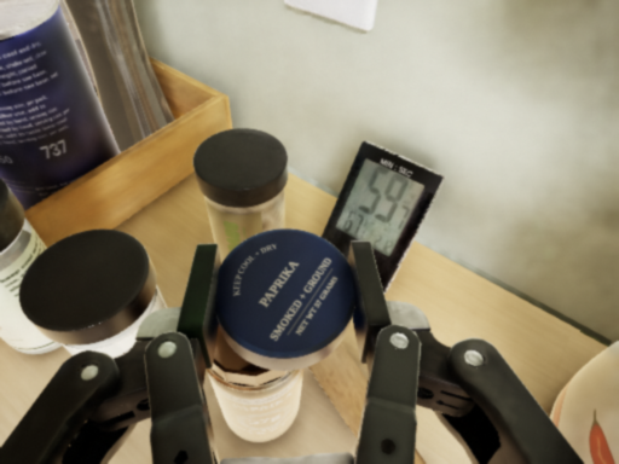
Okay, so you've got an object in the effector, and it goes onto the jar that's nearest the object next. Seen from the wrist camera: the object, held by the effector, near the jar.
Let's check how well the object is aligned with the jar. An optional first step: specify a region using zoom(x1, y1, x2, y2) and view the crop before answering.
zoom(80, 140, 390, 450)
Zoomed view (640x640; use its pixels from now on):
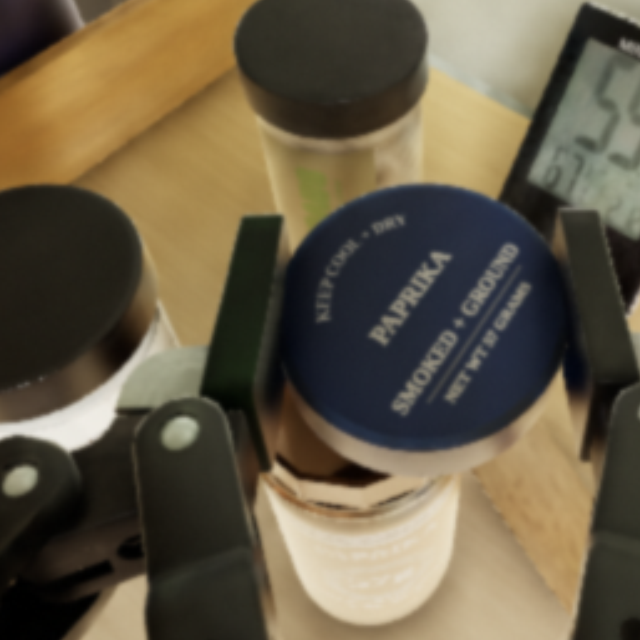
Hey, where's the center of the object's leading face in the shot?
[423, 336]
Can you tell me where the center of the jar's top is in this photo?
[355, 373]
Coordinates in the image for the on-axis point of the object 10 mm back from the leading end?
[423, 311]
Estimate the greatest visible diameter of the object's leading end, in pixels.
279
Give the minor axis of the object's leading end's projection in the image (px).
257
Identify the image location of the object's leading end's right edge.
[559, 322]
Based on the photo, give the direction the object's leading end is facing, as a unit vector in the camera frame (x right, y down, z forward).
[-0.04, 0.57, 0.82]
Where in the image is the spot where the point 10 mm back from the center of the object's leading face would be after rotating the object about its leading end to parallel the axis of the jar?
[423, 307]
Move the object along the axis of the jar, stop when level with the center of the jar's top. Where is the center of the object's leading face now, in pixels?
[423, 370]
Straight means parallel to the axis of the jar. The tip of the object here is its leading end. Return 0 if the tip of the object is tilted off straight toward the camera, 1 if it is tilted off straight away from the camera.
1
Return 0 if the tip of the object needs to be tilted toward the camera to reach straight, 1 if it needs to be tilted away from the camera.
0
